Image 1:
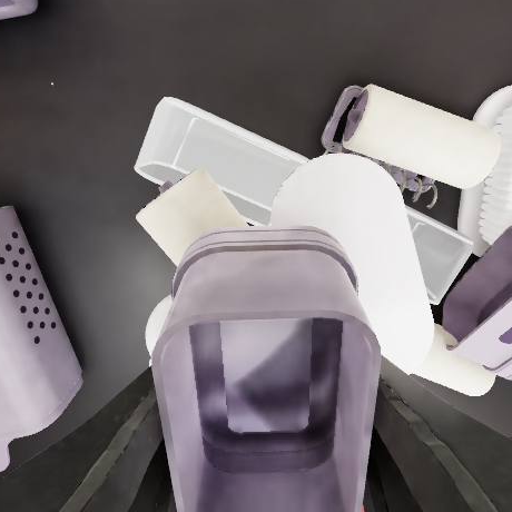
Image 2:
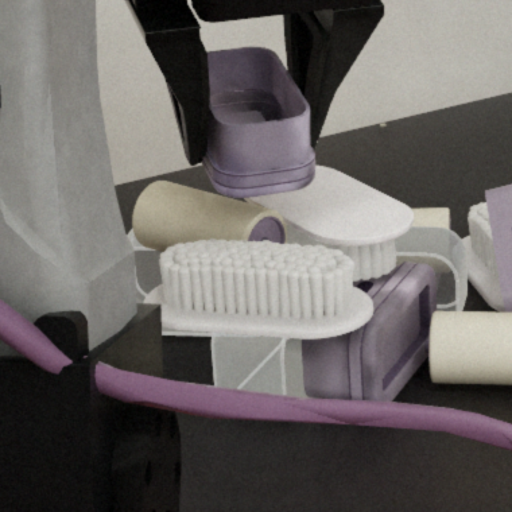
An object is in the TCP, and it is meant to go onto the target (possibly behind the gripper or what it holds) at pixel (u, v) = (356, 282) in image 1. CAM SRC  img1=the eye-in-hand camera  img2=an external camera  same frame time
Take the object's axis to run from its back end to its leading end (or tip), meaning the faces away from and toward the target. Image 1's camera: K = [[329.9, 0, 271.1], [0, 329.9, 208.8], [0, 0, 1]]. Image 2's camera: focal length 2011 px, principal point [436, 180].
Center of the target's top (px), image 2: [325, 199]
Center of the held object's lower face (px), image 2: [248, 154]
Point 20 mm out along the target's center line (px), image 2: [323, 155]
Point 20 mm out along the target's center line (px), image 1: [374, 311]
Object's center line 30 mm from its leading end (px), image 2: [246, 89]
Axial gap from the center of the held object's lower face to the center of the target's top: 27.0 mm
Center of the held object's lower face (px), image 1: [266, 342]
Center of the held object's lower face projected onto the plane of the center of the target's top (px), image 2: [253, 215]
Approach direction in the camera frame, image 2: [0.03, 0.93, 0.38]
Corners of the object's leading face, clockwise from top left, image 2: [180, 122], [274, 109], [321, 189], [221, 203]
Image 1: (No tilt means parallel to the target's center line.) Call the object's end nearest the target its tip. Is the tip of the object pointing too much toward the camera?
Yes
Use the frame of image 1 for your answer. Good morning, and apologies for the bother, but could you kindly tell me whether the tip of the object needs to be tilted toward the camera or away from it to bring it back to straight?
Away
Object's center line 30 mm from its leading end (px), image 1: [269, 452]
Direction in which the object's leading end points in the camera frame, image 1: [-0.03, -0.34, 0.94]
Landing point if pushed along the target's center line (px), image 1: [266, 296]
